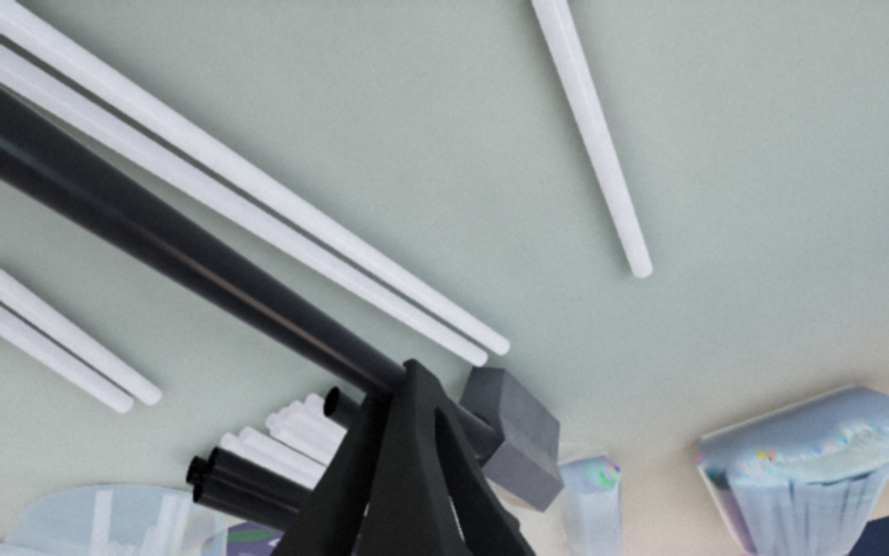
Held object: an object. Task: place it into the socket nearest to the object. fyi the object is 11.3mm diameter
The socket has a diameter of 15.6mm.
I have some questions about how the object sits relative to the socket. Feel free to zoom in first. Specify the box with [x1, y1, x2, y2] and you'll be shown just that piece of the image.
[410, 360, 550, 500]
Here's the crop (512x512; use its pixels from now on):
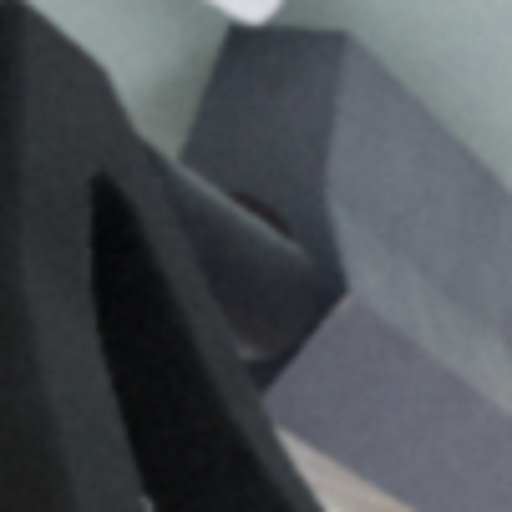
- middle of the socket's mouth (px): (222, 272)
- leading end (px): (263, 297)
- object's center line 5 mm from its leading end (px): (238, 281)
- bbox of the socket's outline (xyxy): [151, 192, 296, 355]
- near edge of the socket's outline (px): (280, 313)
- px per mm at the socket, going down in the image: 10.6
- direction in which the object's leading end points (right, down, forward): [0.51, 0.51, 0.69]
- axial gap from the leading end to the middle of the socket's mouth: 1.2 mm
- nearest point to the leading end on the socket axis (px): (216, 267)
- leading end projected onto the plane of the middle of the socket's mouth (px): (269, 301)

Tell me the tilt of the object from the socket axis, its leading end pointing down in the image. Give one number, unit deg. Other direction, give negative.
-1.7

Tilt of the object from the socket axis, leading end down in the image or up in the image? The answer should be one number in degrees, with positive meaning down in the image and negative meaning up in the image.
-1.7

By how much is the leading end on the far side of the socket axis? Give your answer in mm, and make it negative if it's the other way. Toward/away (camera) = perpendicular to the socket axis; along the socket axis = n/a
-6.1

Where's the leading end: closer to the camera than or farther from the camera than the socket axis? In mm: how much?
6.1 mm closer
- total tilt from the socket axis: 1.7 degrees
